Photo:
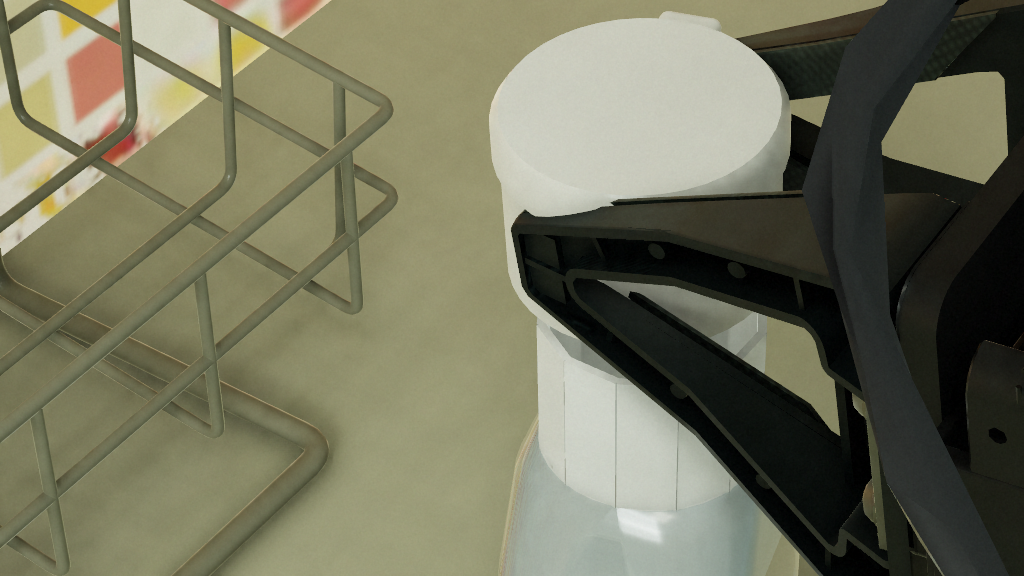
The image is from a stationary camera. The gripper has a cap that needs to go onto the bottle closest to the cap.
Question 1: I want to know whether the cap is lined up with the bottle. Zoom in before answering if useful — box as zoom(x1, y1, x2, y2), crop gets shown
zoom(330, 40, 850, 560)
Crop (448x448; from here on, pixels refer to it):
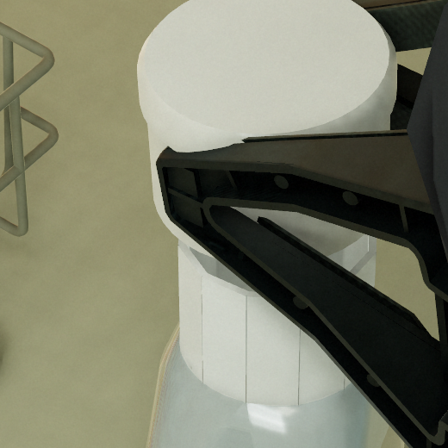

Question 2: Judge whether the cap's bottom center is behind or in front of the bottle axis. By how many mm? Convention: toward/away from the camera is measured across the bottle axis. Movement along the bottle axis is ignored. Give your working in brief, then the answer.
Bottom at (270,189), bottle at (277,231)
Gap along the axis ≈ 8.0 mm
Pushed straight on, it lands at (270,223)
Its miss has a component of 8.5 px away from the viewer
Scale that way ≈ 3.56 px/mm
Offset = 8.5 / 3.56 = 2.4 mm
So: 2.4 mm behind

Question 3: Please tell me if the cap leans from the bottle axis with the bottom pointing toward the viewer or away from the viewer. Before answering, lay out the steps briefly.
If it were straight, the cap would be seen about 51° from end-on
It's seen about 48° from end-on
Its back end leans 51 - 48 = 3° toward the viewer, so its bottom points away from the viewer
So: away

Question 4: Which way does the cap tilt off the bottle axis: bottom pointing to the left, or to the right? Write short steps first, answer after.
Bottom at (270,189)
30 mm back along its center line: (266,59)
If it were straight, that would be at (272,54)
The difference has a component of 5.9 px to the left
At about 5.82 px/mm, that's 5.9 / 5.82 = 1.0 mm
Its back end leans asin(1.0 / 30) = 2° that way, so its bottom points to the right
So: right

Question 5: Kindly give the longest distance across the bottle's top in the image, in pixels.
199

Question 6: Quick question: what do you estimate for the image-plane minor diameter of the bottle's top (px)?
129

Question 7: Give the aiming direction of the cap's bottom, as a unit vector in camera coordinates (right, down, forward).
[0.06, 0.74, 0.67]

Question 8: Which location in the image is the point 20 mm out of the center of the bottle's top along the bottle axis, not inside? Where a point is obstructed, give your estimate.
(278,145)

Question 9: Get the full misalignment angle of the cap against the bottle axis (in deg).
3
